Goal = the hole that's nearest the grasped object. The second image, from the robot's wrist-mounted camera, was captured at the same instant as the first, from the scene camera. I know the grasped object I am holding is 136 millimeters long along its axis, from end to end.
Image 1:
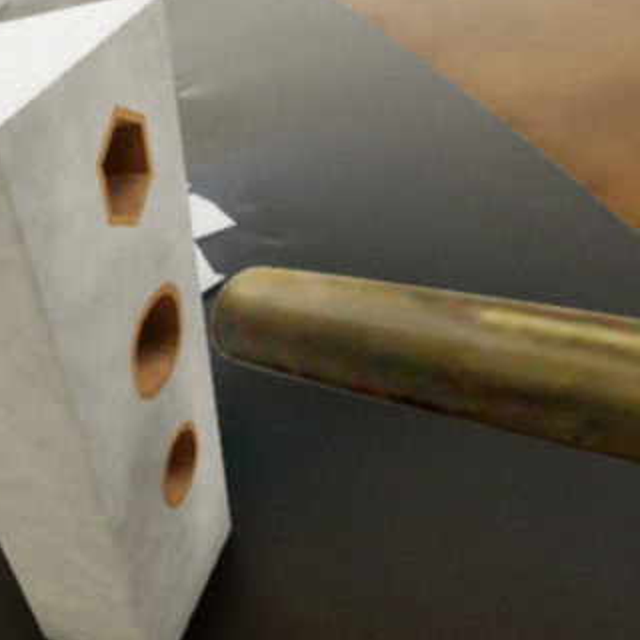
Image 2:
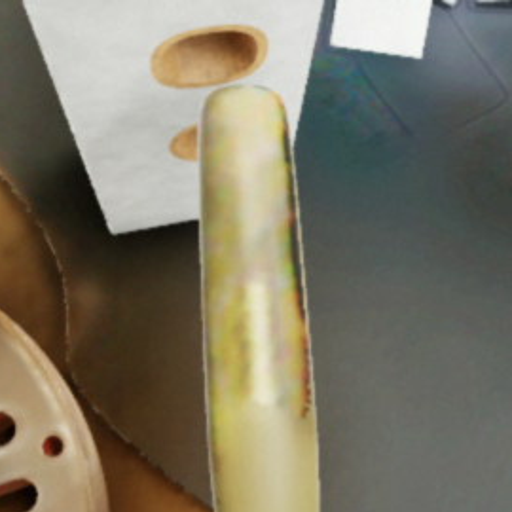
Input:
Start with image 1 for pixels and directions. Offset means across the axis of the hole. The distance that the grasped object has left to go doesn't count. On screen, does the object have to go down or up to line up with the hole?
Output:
Down

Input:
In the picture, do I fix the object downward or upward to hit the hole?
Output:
Fix it downward in the picture.

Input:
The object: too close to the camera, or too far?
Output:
Too close

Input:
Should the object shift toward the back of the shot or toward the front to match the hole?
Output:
Toward the back

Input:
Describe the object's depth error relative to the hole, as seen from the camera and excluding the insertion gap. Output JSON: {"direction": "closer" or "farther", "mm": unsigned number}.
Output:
{"direction": "closer", "mm": 0.7}

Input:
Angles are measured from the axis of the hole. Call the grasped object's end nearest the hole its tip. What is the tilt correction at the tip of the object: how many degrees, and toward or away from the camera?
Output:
7° toward the camera

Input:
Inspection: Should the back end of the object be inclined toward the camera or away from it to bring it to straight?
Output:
The back end should be inclined 7° away from the camera.

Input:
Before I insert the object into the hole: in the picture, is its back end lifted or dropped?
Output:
Dropped
